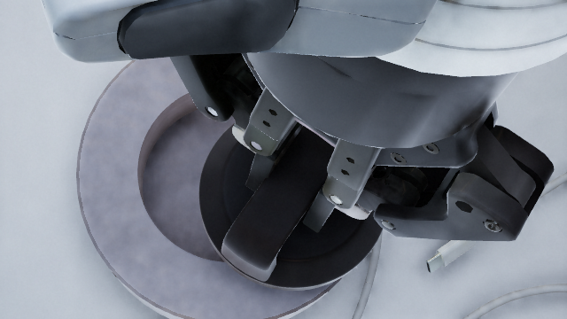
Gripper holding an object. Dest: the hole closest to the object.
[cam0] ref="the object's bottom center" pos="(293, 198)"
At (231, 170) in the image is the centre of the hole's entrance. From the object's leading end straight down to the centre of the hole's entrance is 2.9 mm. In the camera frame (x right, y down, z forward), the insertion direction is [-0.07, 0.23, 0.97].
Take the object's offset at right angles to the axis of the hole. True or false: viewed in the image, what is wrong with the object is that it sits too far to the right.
True
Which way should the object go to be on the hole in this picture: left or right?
left
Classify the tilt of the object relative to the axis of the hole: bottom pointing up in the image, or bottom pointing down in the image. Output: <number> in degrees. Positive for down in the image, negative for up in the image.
-1
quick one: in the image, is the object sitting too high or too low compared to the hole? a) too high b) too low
b
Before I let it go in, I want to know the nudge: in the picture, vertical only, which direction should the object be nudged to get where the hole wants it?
Up
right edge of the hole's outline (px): (324, 171)
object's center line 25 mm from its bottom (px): (297, 187)
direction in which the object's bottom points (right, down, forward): [-0.06, 0.22, 0.97]
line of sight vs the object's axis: 11°
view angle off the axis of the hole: 13°
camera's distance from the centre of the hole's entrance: 42.3 cm
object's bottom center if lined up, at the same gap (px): (231, 168)
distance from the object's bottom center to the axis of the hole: 28 mm
